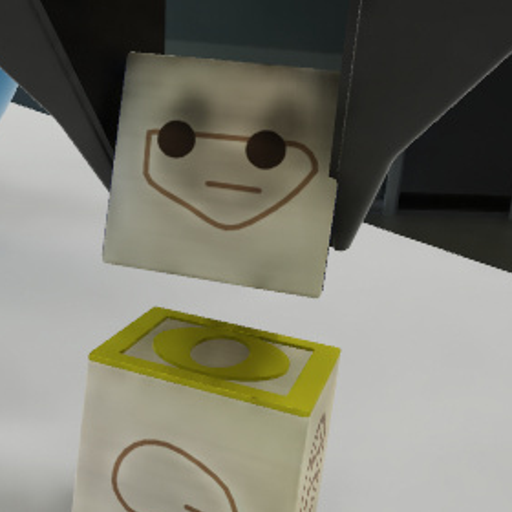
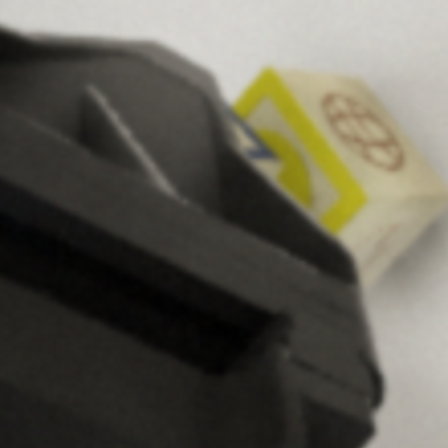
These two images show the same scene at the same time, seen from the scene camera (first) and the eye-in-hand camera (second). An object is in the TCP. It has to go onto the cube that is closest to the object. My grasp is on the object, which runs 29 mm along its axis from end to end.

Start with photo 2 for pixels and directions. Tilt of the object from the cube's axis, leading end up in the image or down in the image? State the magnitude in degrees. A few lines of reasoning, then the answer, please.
Leading end at (188, 178)
10 mm back along its center line: (145, 175)
If it were straight, that would be at (147, 178)
The difference has a component of 2.9 px up in the image
At about 6.54 px/mm, that's 2.9 / 6.54 = 0.4 mm
Its back end leans asin(0.4 / 10) = 2° that way, so its leading end points down in the image
Answer: down, 2 degrees
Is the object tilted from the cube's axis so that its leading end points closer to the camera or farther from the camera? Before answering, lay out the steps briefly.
If it were straight, the object would be seen about 40° from end-on
It's seen about 43° from end-on
Its back end leans 43 - 40 = 3° farther from the camera, so its leading end points closer to the camera
Answer: closer
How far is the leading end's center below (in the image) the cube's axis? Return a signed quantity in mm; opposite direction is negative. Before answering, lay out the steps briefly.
Leading end at (188, 178), cube at (260, 189)
Gap along the axis ≈ 10.9 mm
Pushed straight on, it lands at (230, 177)
Its miss has a component of 11.8 px up in the image
Scale that way ≈ 6.12 px/mm
Offset = 11.8 / 6.12 = 1.9 mm
Answer: -1.9
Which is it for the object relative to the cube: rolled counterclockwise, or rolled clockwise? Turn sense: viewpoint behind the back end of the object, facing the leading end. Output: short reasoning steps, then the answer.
Across its leading end, its midline runs from (145, 247) to (233, 105)
Matched to the cube, that would run from (138, 237) to (241, 116)
So it's rolled about 10° counterclockwise
Answer: counterclockwise
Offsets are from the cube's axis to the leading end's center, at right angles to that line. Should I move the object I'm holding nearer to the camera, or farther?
I should move it nearer.
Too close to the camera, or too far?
Too far.
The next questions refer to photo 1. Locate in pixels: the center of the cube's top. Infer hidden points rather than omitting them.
(220, 350)
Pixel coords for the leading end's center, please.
(214, 264)
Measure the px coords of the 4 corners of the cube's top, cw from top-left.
(85, 353), (153, 305), (343, 347), (310, 412)
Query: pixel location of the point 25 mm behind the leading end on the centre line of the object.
(237, 96)
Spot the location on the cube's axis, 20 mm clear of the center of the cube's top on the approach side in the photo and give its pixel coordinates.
(238, 213)
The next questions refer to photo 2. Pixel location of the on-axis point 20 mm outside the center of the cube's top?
(182, 190)
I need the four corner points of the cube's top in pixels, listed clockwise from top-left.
(267, 63), (367, 199), (254, 319), (166, 181)
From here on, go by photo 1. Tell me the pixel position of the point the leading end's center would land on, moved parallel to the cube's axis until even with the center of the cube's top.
(206, 334)
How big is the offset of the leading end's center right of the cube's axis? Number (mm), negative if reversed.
-2.3
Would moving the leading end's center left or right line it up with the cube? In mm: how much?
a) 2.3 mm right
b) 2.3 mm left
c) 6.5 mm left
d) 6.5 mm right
a
